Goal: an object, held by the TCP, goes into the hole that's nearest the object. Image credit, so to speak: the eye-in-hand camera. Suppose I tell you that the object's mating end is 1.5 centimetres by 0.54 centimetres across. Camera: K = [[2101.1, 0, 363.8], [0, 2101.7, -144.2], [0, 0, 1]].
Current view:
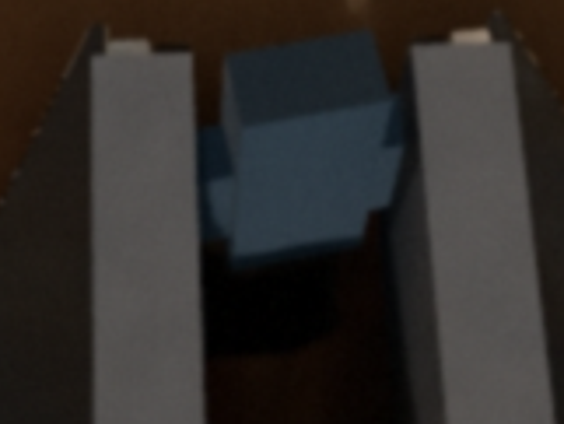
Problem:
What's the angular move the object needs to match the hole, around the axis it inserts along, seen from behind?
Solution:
10 degrees clockwise

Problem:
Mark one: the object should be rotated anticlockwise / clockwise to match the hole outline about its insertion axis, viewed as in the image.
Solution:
clockwise

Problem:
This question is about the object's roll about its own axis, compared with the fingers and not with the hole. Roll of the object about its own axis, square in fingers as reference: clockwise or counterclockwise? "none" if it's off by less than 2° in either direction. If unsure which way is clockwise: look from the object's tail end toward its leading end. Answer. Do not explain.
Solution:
Counterclockwise
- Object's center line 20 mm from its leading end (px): (303, 99)
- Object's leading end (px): (288, 223)
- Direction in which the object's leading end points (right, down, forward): [-0.07, 0.53, 0.85]
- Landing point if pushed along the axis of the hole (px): (284, 257)

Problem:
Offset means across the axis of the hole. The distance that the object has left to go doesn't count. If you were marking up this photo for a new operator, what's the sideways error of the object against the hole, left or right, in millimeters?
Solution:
Right, 5.6 mm
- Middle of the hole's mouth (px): (204, 291)

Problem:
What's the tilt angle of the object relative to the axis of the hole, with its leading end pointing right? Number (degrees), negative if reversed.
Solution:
0
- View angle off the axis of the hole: 15°

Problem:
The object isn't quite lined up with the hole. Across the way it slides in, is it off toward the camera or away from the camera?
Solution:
away

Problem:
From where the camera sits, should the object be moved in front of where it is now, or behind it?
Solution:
in front
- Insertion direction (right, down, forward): [-0.07, 0.44, 0.89]
